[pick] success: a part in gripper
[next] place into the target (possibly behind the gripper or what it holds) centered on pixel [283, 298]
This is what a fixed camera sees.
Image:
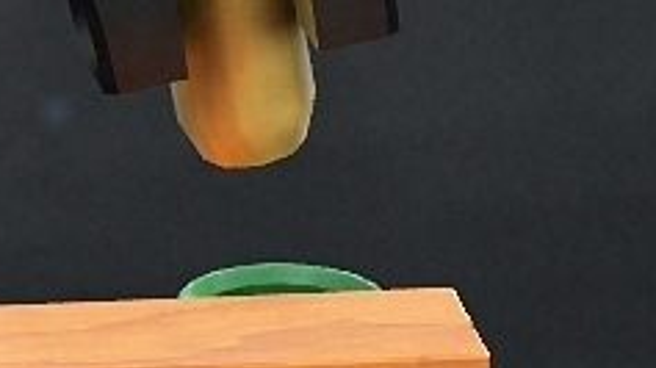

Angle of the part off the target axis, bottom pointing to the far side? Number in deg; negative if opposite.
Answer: +1

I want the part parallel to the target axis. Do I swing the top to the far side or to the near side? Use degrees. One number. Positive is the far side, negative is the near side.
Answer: +1

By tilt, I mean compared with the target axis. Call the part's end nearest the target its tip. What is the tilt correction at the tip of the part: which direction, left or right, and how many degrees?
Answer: Left, 11°

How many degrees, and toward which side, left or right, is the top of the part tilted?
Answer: 11 degrees, left

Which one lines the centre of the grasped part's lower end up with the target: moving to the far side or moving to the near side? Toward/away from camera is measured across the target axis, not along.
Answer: Near side

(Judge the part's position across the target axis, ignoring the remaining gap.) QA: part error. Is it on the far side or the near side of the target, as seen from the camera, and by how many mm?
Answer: Far side, 4 mm
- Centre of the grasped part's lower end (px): (255, 150)
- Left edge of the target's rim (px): (192, 297)
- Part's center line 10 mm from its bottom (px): (234, 39)
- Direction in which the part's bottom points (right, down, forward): [0.18, 0.90, 0.40]
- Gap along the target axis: 12 mm
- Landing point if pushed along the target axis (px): (253, 282)
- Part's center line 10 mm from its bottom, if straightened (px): (256, 37)
